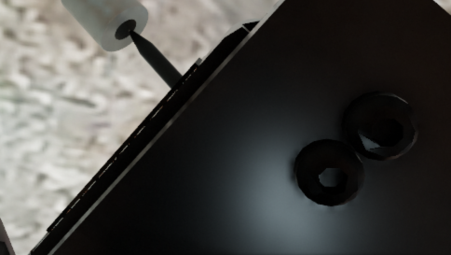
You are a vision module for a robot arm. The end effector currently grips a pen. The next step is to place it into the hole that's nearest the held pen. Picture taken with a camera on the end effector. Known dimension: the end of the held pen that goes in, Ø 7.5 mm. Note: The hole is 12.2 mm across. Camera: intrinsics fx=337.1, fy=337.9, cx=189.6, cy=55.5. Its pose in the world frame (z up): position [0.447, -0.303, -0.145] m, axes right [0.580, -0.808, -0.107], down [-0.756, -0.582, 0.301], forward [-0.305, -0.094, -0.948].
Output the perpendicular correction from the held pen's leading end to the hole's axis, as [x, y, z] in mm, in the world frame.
[-0.5, 0.7, 1.4]

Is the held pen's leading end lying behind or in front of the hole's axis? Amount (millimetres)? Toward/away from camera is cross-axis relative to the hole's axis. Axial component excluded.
behind, 1.2 mm

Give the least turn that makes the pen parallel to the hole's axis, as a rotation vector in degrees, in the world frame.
[4, 0, 0]

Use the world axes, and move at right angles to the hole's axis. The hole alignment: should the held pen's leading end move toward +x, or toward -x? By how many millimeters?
-x, 0.5 mm

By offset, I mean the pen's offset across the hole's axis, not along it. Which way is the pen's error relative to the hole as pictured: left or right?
Right

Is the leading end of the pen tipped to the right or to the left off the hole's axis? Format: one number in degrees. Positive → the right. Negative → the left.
2

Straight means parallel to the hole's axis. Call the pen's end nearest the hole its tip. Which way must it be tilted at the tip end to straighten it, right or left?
left
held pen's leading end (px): [128, 29]
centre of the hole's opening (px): [125, 29]
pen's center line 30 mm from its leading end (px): [168, 73]
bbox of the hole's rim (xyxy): [114, 19, 136, 39]

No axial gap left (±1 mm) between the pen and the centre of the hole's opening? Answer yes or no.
yes
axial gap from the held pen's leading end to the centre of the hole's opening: 0.4 mm
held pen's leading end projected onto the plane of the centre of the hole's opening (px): [128, 29]
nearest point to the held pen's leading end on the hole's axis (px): [126, 30]
